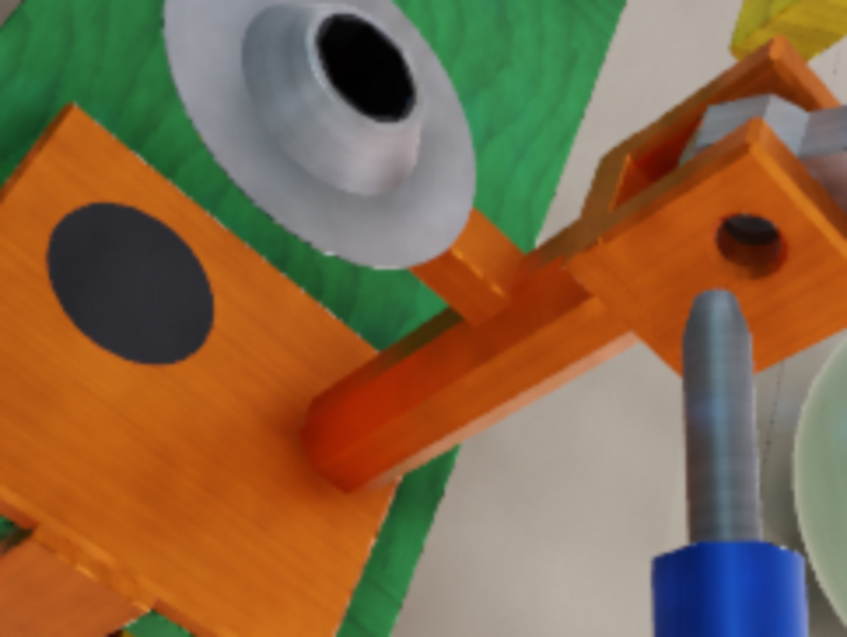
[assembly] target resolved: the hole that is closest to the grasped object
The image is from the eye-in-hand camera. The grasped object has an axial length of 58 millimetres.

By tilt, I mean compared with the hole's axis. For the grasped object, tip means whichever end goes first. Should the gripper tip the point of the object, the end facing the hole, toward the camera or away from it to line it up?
Away from it

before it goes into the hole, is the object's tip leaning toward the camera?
yes

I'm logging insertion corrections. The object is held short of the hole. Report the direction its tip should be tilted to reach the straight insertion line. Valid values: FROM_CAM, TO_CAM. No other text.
FROM_CAM

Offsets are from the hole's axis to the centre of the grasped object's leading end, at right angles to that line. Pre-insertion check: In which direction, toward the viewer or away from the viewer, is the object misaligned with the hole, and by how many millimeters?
Toward the viewer, 8 mm

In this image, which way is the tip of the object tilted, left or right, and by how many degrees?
Left, 15 degrees

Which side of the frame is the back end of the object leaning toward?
Right
